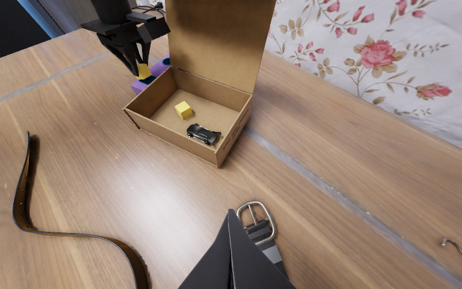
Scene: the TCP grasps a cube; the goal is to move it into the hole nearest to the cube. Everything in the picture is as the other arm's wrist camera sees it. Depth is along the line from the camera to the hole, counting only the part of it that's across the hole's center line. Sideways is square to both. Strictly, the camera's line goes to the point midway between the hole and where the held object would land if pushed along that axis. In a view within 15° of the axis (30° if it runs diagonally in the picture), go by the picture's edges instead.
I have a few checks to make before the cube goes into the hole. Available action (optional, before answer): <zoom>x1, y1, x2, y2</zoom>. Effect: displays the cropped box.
<zoom>90, 20, 190, 120</zoom>
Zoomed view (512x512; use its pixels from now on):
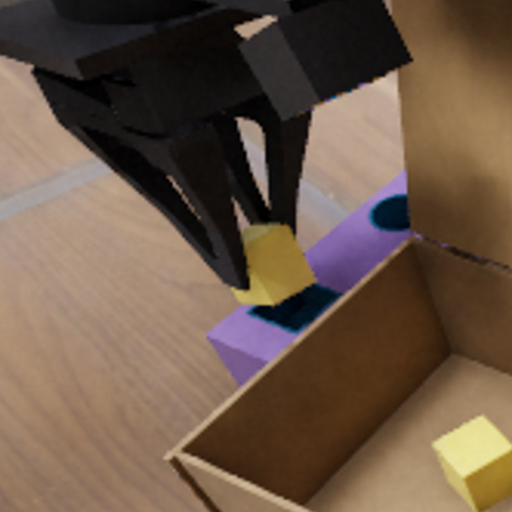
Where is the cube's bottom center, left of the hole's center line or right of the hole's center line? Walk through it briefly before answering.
Bottom at [279, 293], hole at [294, 303]
Gap along the axis ≈ 8.3 mm
Pushed straight in, it lands at [287, 308]
Its miss has a component of 8.1 px left
Scale that way ≈ 2.26 px/mm
Offset = 8.1 / 2.26 = 3.6 mm
Final answer: left
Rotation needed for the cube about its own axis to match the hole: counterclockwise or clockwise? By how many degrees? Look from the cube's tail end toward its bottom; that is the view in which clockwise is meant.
1 degree counterclockwise
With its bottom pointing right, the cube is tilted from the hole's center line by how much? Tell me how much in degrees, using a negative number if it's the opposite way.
1
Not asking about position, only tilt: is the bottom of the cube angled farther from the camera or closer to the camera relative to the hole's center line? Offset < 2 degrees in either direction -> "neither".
closer
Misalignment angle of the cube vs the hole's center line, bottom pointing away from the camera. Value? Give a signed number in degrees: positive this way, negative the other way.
-20
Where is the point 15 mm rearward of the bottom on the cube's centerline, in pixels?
[260, 259]
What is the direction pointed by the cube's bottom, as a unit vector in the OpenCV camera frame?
[0.20, 0.72, 0.67]
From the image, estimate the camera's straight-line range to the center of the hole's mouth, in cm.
46.7 cm
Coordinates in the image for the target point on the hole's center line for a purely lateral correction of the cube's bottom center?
[286, 288]
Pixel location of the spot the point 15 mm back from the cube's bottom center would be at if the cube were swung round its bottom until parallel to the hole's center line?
[263, 263]
